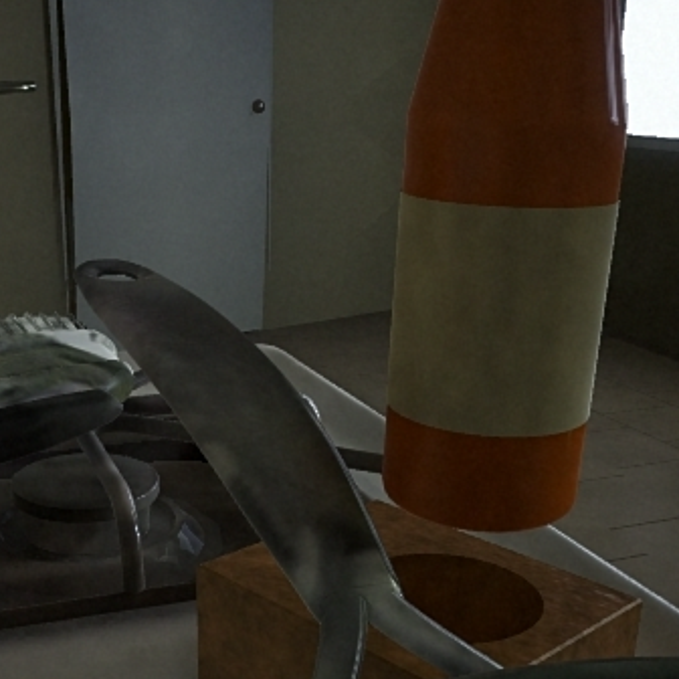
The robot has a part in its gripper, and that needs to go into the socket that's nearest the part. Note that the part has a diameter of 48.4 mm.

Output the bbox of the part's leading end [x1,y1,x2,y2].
[385, 466, 569, 536]
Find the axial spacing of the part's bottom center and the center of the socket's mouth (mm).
24 mm
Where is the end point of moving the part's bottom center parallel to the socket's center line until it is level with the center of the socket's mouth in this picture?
[469, 583]
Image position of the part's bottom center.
[476, 498]
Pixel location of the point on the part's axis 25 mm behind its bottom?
[486, 404]
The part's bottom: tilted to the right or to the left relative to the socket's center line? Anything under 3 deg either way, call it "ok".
ok
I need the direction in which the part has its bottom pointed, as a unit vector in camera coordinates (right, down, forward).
[-0.02, 0.93, 0.36]
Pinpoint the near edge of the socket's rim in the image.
[438, 642]
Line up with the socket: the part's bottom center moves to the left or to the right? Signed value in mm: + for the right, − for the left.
-6
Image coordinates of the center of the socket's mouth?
[443, 594]
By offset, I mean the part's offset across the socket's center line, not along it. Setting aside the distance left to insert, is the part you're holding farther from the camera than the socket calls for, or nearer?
Farther
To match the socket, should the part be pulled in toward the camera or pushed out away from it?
Pulled in
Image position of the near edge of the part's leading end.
[474, 535]
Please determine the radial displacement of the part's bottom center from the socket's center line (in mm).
10 mm
